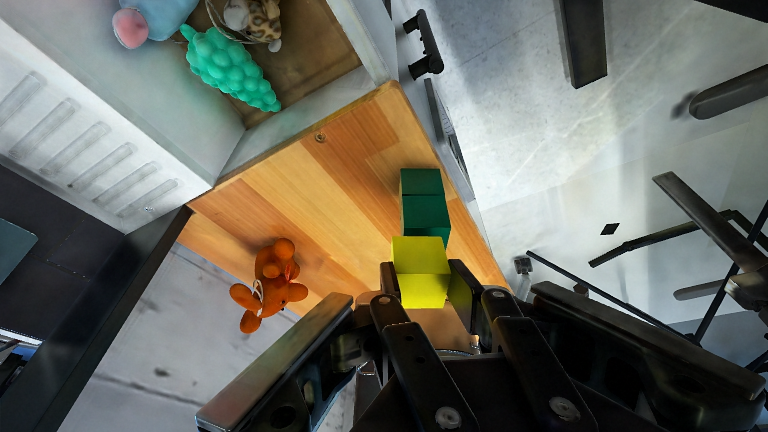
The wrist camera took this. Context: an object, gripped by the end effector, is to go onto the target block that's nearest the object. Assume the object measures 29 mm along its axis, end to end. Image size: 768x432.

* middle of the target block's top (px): (425, 242)
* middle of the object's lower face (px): (414, 253)
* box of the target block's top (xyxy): [401, 227, 452, 256]
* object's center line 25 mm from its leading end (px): (419, 285)
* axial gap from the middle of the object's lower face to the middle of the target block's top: 11 mm
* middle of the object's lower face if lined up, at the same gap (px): (427, 256)
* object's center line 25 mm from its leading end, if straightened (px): (417, 290)
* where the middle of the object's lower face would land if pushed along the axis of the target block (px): (413, 240)

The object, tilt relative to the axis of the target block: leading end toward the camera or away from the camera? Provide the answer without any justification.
away

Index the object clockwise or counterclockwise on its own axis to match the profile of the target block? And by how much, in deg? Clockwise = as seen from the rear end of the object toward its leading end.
counterclockwise, 2°

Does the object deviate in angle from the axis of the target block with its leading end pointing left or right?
left

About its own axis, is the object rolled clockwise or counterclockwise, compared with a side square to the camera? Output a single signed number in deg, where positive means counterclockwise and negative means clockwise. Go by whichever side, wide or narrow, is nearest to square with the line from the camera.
-11

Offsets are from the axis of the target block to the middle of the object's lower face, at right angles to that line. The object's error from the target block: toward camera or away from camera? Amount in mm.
Toward camera, 4 mm.
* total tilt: 9°
